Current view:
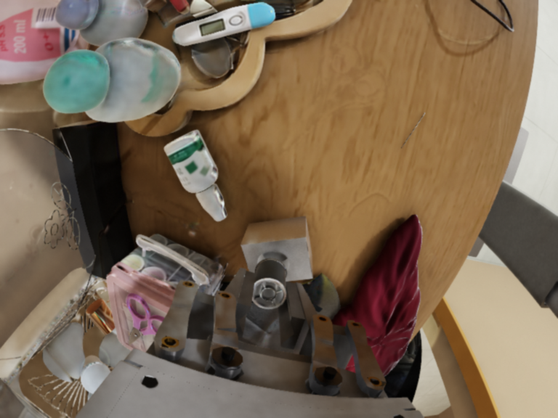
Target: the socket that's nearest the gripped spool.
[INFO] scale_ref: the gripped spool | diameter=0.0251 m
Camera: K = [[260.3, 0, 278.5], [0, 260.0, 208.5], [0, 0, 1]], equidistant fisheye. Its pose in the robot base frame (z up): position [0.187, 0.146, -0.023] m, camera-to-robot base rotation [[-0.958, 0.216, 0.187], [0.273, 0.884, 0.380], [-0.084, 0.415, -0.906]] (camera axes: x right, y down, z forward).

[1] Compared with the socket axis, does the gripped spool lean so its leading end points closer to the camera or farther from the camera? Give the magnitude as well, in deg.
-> farther, 12 degrees

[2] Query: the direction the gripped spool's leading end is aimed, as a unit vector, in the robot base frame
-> [0.11, 0.18, -0.98]

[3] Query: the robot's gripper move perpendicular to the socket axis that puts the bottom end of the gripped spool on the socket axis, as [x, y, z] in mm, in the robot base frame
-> [-1.0, -0.2, 0.0]

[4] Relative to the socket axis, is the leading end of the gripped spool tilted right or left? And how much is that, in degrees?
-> left, 1 degree

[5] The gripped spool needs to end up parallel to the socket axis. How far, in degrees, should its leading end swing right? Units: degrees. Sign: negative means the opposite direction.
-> 1

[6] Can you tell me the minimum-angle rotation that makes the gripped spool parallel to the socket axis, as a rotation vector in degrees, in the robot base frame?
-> [-11, 6, 0]

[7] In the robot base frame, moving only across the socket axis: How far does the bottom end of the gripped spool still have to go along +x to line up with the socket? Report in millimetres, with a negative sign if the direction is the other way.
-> -1.0
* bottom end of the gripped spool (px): (270, 272)
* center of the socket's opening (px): (273, 263)
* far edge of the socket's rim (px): (271, 276)
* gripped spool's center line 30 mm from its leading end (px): (268, 292)
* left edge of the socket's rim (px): (257, 261)
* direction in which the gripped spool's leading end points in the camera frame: [0.02, -0.22, 0.98]
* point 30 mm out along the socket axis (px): (269, 288)
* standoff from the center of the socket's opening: 10.8 mm
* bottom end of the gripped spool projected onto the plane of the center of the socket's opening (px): (272, 264)
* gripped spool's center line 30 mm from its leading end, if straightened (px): (266, 299)
